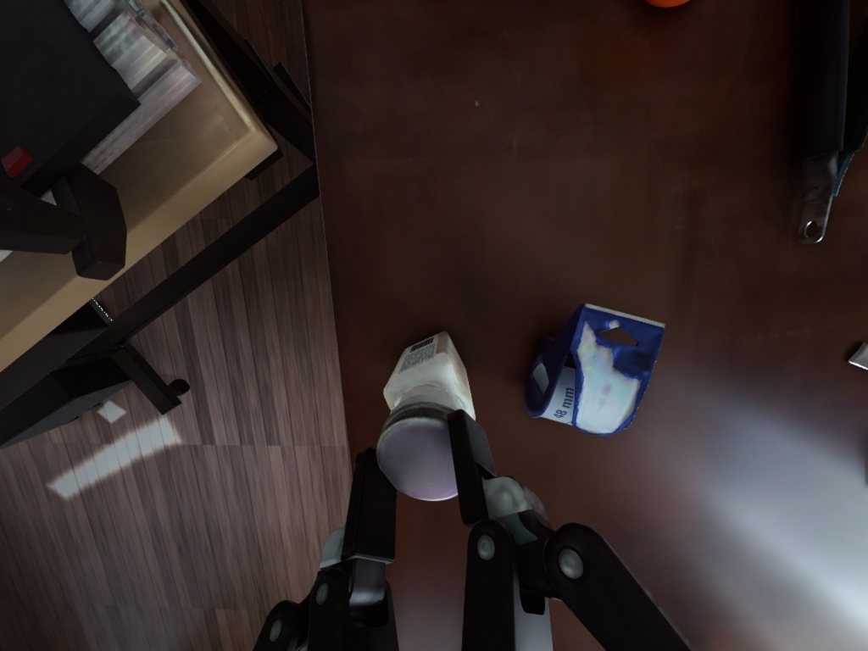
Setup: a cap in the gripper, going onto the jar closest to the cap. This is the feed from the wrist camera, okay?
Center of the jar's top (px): (426, 431)
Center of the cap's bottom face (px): (429, 444)
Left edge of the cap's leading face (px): (381, 434)
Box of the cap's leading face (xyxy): [381, 401, 479, 482]
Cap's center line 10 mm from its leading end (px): (425, 461)
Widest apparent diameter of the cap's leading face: 99 px
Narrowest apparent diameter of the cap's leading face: 79 px
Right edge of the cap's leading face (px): (479, 453)
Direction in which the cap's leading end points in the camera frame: [0.15, -0.30, 0.94]
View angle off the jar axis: 33°
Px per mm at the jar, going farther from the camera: 1.9
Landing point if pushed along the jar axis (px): (430, 432)
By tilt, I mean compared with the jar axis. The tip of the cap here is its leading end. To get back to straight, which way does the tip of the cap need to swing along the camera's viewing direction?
Away from the camera
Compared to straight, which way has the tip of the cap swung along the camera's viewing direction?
Toward the camera
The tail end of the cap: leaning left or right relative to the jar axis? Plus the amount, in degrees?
6° left
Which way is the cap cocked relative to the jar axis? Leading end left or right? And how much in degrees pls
6° right
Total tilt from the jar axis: 9°
